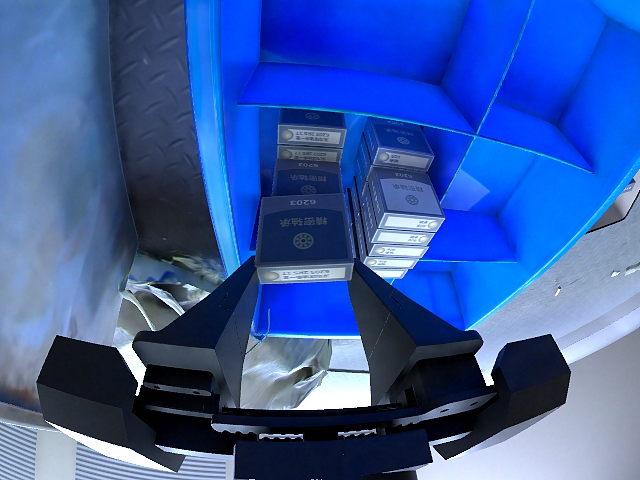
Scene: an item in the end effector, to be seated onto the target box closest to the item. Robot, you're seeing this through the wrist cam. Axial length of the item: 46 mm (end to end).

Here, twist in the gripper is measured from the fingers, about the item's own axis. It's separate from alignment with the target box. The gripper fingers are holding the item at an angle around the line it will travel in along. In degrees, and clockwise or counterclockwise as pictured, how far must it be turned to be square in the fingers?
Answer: 7 degrees, clockwise
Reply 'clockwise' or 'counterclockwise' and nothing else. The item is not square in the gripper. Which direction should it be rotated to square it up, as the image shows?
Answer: clockwise
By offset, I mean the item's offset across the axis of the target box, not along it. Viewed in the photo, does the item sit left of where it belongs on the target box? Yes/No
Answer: Yes
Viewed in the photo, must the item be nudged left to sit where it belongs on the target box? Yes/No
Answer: No
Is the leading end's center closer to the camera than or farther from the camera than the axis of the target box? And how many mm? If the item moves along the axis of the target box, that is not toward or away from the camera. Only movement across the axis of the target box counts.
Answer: Closer, 2 mm
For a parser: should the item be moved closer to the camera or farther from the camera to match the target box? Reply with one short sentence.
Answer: It should be moved farther from the camera.
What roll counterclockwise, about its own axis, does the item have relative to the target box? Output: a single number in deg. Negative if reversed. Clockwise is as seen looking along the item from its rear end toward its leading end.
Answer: 8
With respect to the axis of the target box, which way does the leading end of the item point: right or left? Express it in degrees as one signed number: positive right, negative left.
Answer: -1
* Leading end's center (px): [303, 204]
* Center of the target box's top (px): [309, 153]
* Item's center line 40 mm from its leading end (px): [304, 264]
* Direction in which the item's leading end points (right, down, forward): [-0.05, -0.79, 0.61]
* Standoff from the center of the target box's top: 52 mm
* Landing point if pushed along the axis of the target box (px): [303, 150]
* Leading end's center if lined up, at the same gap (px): [311, 207]
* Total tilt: 1°
